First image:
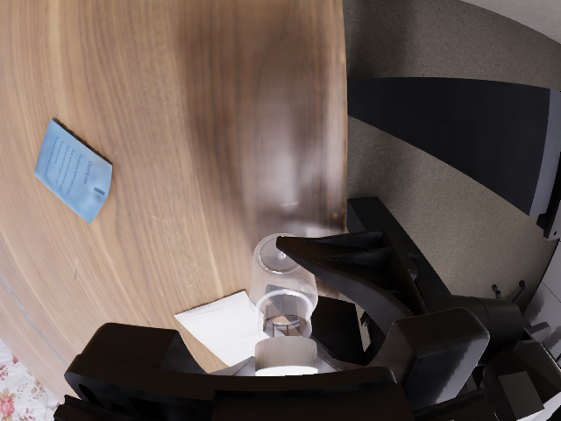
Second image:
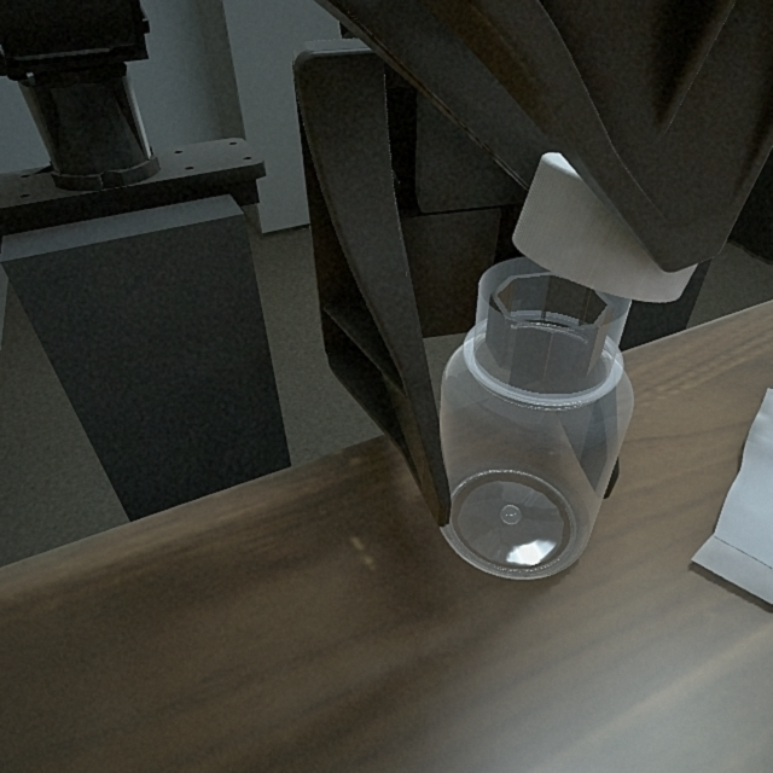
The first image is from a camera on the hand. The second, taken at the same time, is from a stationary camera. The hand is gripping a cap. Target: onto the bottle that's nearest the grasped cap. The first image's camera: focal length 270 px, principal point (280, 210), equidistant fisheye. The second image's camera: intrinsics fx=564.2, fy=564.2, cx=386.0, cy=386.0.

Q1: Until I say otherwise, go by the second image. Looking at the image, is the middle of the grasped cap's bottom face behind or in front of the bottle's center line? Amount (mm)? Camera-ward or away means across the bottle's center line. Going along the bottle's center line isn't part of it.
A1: 7.1 mm behind

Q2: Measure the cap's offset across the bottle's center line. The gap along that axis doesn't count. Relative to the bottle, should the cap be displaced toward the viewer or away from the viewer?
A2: Toward the viewer

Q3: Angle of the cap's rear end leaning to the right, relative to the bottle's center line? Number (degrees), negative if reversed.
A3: 11.1

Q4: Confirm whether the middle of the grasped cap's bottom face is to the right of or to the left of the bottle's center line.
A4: Right

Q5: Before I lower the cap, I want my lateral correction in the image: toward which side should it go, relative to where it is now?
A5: The left.

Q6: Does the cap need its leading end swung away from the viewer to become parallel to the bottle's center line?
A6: Yes

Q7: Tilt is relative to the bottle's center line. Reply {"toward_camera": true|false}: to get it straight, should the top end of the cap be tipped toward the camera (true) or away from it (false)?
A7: {"toward_camera": true}
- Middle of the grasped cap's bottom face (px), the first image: (285, 346)
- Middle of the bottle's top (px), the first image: (284, 328)
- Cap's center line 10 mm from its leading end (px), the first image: (286, 362)
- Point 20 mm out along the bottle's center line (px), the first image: (285, 356)
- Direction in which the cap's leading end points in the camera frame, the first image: [-0.03, -0.66, 0.75]
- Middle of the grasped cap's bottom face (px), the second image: (594, 263)
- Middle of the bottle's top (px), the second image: (551, 299)
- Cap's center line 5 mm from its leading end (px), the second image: (604, 241)
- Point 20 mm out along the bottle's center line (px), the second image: (568, 211)
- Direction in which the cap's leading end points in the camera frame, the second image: [-0.23, 0.82, 0.53]
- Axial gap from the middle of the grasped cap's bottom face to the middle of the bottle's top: 6.4 mm
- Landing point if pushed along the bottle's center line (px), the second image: (588, 289)
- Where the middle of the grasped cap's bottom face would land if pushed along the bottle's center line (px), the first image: (285, 338)
